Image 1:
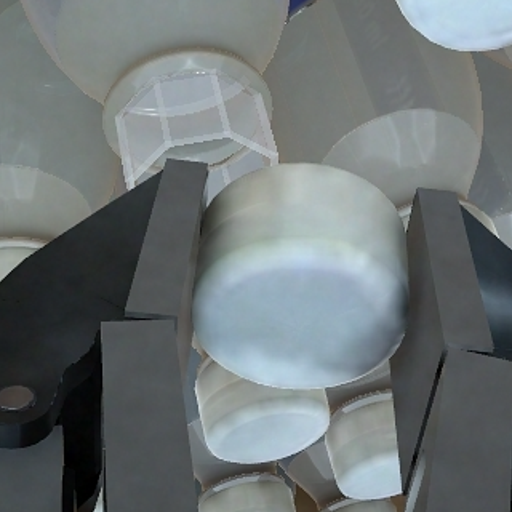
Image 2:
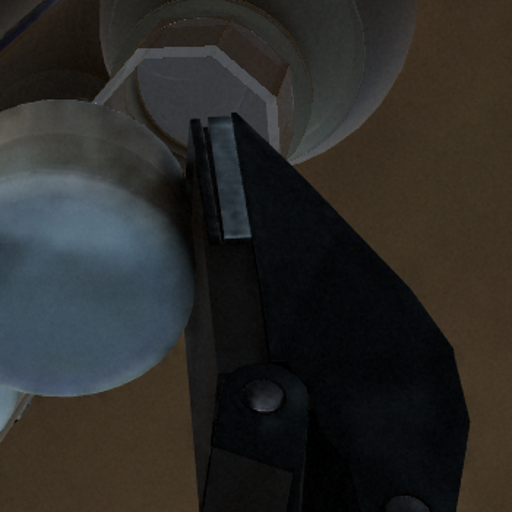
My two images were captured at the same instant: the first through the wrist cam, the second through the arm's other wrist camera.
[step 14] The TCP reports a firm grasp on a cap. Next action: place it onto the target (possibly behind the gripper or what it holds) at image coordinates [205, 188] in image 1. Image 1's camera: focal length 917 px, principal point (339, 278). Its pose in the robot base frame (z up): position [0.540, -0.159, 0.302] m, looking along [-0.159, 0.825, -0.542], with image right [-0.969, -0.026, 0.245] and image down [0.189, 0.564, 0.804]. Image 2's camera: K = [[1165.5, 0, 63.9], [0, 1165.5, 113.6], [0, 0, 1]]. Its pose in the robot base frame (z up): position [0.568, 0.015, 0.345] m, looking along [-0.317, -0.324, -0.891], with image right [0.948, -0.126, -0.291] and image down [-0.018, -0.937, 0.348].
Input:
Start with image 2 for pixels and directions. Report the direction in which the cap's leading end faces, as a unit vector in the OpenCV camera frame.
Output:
[0.03, -0.48, 0.88]
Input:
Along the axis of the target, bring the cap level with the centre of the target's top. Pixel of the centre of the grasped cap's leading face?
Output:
(97, 158)
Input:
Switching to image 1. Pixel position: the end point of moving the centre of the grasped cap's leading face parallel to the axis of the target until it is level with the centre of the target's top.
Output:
(279, 162)
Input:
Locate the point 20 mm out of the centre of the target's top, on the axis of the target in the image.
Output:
(226, 284)
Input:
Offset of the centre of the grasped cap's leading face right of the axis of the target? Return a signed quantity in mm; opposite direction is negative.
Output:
13.0
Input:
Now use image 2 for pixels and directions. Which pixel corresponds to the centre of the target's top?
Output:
(185, 136)
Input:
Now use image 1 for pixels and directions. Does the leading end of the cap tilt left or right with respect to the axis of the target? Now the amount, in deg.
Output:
right, 13°
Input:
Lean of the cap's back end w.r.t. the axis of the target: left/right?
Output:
left
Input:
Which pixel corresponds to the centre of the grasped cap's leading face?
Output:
(302, 241)
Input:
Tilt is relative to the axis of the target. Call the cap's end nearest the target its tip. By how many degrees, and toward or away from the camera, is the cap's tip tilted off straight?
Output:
11 degrees, away from the camera.
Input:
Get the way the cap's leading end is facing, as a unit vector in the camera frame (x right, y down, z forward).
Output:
[0.00, -0.72, 0.69]
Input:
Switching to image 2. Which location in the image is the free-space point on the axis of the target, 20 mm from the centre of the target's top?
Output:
(152, 197)
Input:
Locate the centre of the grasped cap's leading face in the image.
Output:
(62, 209)
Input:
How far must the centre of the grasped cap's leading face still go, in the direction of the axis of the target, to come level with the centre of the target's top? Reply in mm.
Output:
16.8 mm
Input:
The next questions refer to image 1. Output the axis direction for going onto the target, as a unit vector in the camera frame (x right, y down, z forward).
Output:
[-0.25, -0.80, 0.54]
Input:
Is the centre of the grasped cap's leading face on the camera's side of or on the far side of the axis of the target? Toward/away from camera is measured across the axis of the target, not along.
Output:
camera's side
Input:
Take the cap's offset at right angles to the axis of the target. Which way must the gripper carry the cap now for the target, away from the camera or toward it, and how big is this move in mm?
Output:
Away from the camera, 1.9 mm.
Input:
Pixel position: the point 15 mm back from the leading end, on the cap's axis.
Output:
(299, 313)
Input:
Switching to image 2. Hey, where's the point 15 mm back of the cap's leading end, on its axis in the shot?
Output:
(58, 282)
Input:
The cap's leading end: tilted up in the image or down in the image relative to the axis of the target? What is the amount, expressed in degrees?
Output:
up, 7°
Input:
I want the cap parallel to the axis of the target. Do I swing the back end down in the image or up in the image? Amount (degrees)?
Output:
up, 7°
